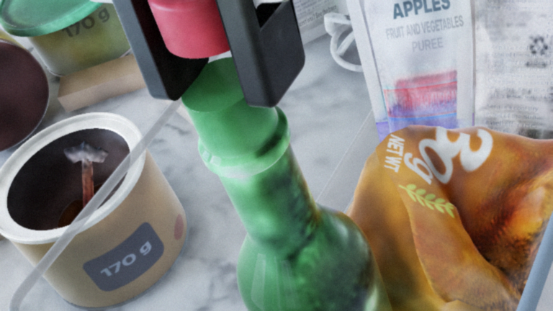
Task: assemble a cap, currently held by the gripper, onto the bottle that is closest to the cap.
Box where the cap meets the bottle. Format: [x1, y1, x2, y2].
[130, 0, 310, 180]
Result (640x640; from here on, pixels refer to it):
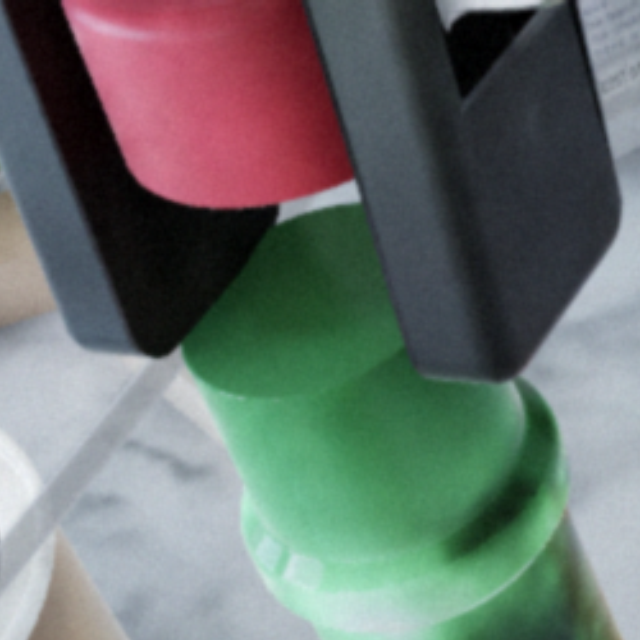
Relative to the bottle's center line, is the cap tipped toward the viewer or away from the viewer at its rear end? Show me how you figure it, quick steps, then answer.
If it were straight, the cap would be seen about 58° from end-on
It's seen about 60° from end-on
Its rear end leans 60 - 58 = 2° away from the viewer, so its bottom points toward the viewer
Final answer: Away
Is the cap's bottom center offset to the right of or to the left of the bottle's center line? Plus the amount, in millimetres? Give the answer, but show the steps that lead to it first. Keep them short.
Bottom at [294, 104], bottle at [315, 296]
Gap along the axis ≈ 15.9 mm
Pushed straight on, it lands at [370, 278]
Its miss has a component of 57.0 px to the right
Scale that way ≈ 13.84 px/mm
Offset = 57.0 / 13.84 = 4.1 mm
Final answer: 4.1 mm right
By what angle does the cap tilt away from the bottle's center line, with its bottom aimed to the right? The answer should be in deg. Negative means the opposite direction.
-4
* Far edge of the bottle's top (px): [282, 219]
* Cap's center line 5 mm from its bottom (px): [273, 42]
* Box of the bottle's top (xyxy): [179, 200, 454, 399]
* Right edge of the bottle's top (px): [450, 237]
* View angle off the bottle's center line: 54 deg
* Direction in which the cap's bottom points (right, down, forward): [0.23, 0.72, 0.65]
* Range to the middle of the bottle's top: 19.0 cm
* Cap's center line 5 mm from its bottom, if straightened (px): [269, 45]
